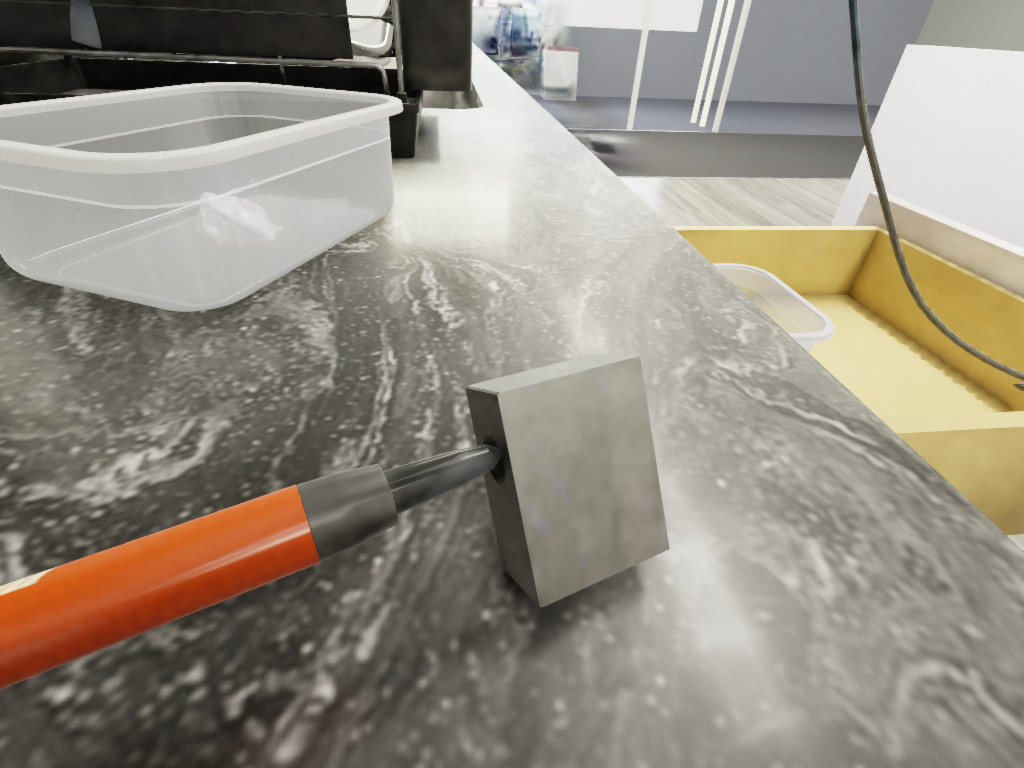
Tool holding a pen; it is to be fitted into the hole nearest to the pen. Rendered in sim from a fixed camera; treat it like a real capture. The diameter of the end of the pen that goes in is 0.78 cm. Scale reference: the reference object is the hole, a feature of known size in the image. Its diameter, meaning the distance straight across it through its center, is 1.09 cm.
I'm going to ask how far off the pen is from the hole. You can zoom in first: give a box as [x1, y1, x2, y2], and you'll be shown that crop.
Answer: [350, 350, 540, 540]
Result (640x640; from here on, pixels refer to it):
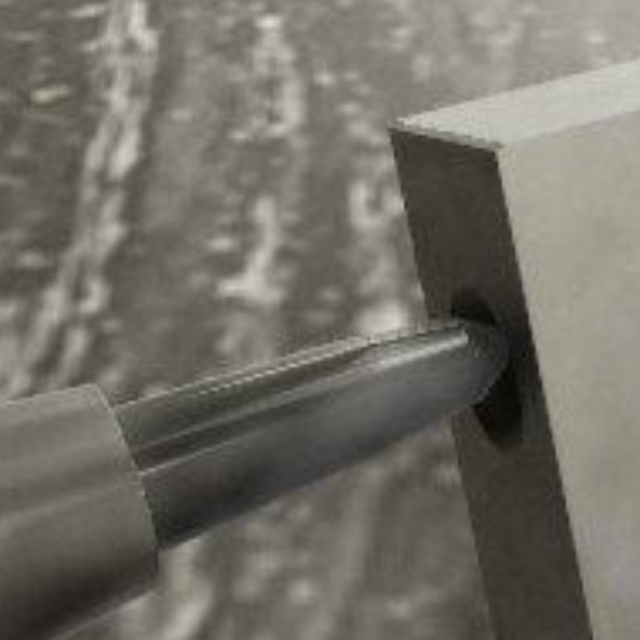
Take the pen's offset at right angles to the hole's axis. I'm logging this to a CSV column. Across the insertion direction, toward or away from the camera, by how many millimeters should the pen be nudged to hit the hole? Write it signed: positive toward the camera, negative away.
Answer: -4.7
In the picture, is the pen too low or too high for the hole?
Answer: It's too high in the picture.
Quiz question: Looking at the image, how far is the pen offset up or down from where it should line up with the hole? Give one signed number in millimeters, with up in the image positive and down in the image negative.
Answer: +1.1 mm
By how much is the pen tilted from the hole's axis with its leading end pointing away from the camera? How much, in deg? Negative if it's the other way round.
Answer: 3
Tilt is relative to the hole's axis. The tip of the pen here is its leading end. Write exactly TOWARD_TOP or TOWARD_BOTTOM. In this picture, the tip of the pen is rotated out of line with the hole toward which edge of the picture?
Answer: TOWARD_TOP
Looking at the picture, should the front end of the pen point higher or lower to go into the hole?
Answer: lower
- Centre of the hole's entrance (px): [485, 369]
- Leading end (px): [502, 345]
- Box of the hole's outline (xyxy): [450, 283, 523, 454]
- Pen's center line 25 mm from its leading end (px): [86, 499]
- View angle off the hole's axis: 72°
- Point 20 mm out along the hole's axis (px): [165, 470]
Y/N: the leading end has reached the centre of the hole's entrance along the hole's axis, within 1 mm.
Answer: Yes
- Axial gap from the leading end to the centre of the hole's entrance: 0.1 mm
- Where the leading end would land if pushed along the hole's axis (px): [502, 344]
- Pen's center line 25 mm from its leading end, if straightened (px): [77, 478]
